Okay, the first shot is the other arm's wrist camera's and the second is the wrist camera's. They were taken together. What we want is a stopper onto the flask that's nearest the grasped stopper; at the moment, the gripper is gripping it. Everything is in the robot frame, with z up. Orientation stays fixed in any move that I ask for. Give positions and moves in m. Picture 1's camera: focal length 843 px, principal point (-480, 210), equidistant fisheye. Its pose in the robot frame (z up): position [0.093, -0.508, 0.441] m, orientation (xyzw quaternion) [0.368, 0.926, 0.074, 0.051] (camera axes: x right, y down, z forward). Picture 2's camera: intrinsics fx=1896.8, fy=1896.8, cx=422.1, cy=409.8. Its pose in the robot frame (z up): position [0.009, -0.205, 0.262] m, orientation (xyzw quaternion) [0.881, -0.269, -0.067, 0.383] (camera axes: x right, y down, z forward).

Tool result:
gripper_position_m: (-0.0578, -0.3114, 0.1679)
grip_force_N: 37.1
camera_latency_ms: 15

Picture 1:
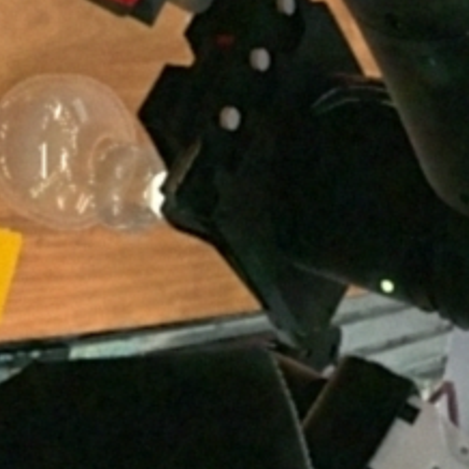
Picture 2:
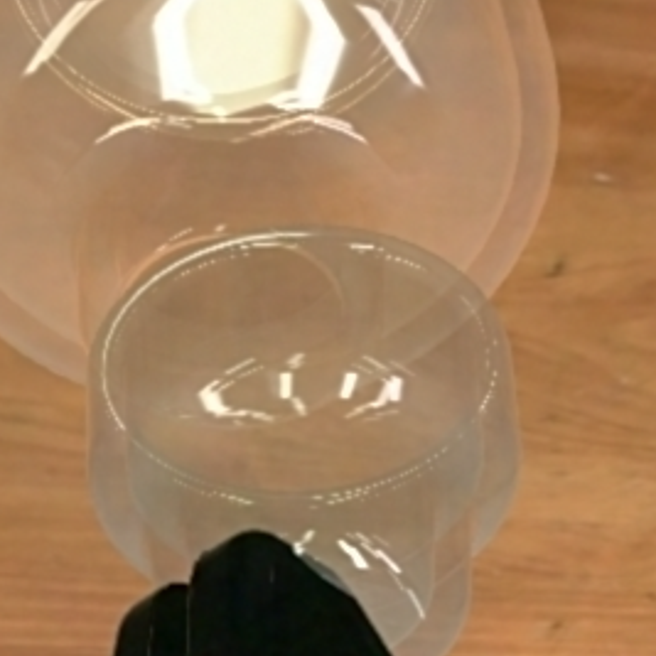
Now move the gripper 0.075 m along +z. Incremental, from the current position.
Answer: (0.0000, 0.0000, 0.0750)
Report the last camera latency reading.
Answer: 15 ms
